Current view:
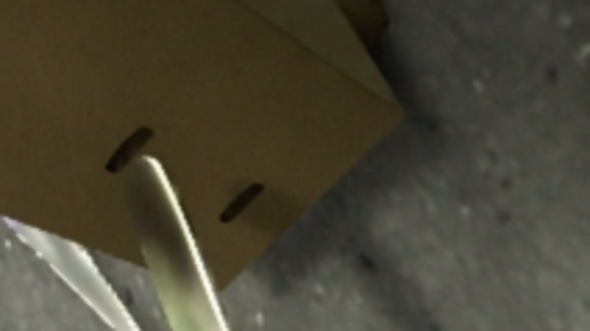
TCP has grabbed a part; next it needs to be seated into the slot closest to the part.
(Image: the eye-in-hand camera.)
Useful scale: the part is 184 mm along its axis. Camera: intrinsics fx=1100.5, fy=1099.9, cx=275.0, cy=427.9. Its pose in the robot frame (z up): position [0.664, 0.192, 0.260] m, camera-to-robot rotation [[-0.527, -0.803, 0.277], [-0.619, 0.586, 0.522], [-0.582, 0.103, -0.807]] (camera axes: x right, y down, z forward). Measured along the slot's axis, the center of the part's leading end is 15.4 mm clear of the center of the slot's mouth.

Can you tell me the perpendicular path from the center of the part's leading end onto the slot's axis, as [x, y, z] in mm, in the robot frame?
[-2.3, 6.8, -8.8]
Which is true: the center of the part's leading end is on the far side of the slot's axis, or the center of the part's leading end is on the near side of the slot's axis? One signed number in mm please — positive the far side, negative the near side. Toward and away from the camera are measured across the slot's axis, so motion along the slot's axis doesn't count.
-11
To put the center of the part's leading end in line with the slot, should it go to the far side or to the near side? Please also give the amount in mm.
Far side, 11 mm
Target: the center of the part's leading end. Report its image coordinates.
x=134, y=165
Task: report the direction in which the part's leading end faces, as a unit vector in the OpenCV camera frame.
[-0.33, -0.74, 0.58]
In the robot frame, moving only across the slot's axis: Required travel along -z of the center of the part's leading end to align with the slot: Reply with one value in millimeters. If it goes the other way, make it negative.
9
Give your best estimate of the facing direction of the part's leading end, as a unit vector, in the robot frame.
[0.93, 0.08, -0.35]
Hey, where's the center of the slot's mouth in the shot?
x=128, y=149
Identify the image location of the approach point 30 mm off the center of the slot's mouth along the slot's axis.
x=175, y=257
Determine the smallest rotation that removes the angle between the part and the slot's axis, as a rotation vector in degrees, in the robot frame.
[-1, -6, -4]
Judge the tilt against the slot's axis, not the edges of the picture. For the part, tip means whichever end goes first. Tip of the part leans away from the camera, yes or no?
Yes
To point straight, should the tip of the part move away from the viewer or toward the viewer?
toward
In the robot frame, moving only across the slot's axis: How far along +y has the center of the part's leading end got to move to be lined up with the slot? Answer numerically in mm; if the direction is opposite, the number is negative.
7
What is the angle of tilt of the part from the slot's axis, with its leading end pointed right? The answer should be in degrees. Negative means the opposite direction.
0
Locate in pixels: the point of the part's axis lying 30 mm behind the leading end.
x=179, y=270
